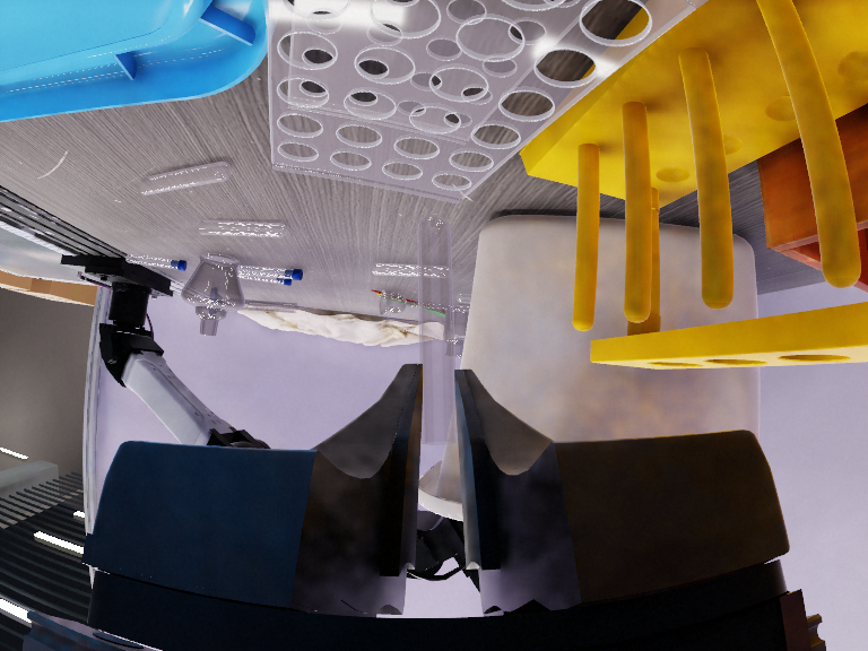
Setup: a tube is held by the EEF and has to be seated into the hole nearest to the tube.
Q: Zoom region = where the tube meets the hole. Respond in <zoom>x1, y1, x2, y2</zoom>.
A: <zoom>280, 100, 510, 330</zoom>
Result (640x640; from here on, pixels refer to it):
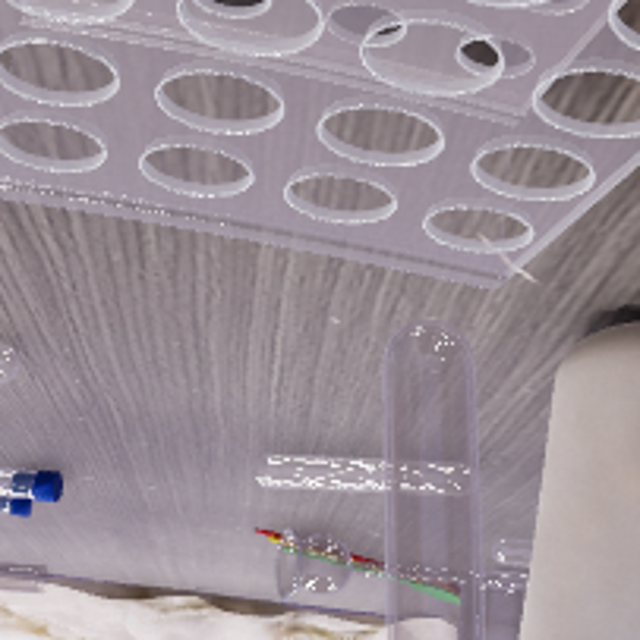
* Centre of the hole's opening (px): [478, 231]
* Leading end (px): [428, 322]
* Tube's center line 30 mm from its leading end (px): [433, 551]
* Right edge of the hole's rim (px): [530, 237]
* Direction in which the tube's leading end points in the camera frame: [-0.02, -0.99, 0.15]
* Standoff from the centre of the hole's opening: 14 mm
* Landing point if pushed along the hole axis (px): [439, 225]
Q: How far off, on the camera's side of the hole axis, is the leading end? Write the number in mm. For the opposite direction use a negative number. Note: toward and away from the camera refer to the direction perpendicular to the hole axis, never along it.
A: 0
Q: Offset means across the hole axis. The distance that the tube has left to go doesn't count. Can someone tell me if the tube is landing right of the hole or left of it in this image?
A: It's landing left of it.
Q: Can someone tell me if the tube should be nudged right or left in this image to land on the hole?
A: It should be nudged right.
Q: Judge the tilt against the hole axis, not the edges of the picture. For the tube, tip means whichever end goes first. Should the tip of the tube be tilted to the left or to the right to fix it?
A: The tip should be tilted to the right.
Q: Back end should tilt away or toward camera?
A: away
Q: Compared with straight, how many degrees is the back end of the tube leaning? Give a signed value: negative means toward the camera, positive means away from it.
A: -3°
